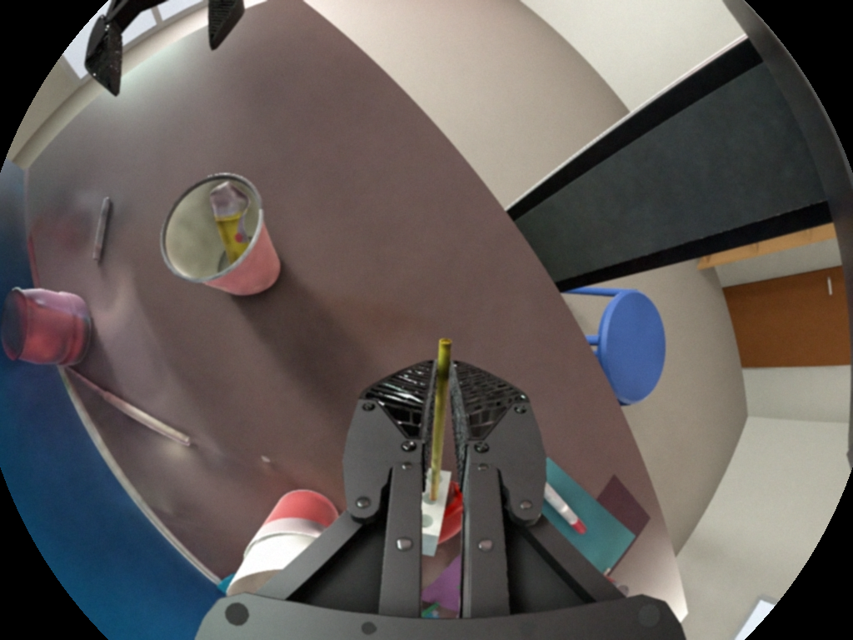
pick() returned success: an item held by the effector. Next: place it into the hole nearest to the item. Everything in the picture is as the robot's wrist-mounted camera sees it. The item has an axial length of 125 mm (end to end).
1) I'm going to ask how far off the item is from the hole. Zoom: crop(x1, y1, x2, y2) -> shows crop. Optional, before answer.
crop(400, 420, 500, 520)
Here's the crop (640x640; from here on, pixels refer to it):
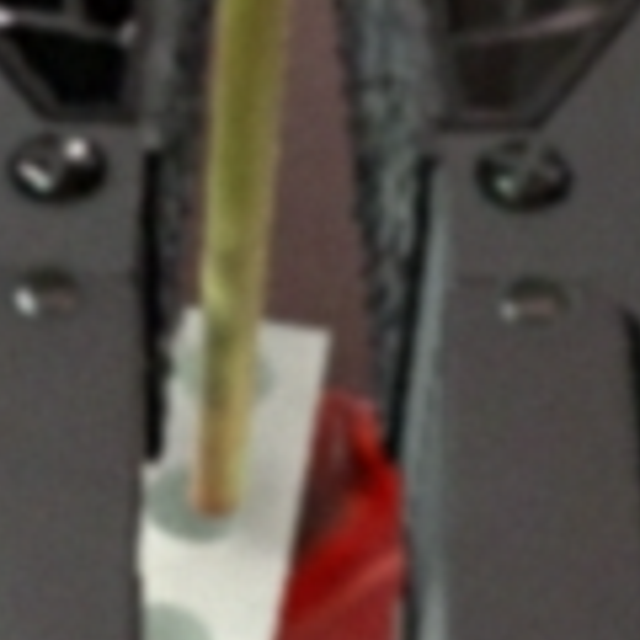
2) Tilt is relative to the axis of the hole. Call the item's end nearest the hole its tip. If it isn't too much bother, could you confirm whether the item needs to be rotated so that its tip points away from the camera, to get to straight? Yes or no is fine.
No
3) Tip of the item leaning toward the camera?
No
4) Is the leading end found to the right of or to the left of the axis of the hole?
right
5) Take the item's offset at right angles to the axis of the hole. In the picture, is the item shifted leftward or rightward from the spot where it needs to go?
It's shifted rightward.
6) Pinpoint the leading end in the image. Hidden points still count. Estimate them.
(217, 498)
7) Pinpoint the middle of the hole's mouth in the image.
(195, 503)
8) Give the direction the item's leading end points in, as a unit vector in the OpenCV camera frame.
[-0.03, 0.93, 0.37]
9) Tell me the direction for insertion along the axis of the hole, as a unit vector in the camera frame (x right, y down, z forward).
[-0.09, 0.93, 0.34]
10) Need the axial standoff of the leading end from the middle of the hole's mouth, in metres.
0.0017
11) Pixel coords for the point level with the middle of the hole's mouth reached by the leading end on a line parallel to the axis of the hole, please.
(215, 507)
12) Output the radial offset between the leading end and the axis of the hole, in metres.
0.0023
